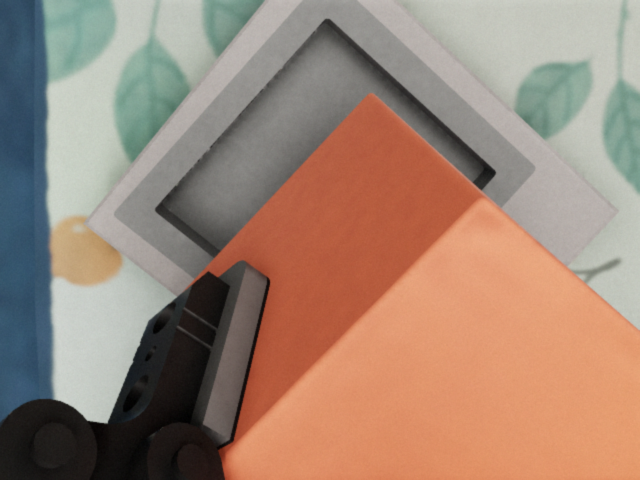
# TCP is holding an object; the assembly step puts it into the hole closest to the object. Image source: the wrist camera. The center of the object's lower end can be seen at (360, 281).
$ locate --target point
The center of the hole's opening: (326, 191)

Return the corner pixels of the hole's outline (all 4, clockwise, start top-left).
(321, 10), (497, 172), (333, 354), (154, 210)
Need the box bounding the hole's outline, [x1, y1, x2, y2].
[154, 10, 497, 354]
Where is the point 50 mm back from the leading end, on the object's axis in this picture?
(422, 408)
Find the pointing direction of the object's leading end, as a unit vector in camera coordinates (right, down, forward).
[-0.17, -0.41, 0.90]
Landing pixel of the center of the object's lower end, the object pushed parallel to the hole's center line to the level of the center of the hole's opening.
(346, 248)
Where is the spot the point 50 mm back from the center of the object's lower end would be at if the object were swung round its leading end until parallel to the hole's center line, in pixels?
(392, 356)
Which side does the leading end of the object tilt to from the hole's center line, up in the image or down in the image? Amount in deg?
Up, 13°
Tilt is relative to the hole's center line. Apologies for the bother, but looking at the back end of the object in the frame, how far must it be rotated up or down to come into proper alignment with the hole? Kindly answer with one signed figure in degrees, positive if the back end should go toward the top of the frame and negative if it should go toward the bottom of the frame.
+13°
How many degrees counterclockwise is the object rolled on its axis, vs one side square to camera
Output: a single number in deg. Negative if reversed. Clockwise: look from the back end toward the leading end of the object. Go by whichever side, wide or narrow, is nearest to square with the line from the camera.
24
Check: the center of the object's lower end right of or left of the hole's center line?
Right
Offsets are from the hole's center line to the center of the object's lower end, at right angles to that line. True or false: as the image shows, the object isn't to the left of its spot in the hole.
True
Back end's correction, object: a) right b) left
b
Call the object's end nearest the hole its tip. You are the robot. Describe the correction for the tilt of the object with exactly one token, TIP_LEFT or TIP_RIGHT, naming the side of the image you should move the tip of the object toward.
TIP_RIGHT
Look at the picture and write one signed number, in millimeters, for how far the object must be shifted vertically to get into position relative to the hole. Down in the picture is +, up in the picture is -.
-17.7 mm
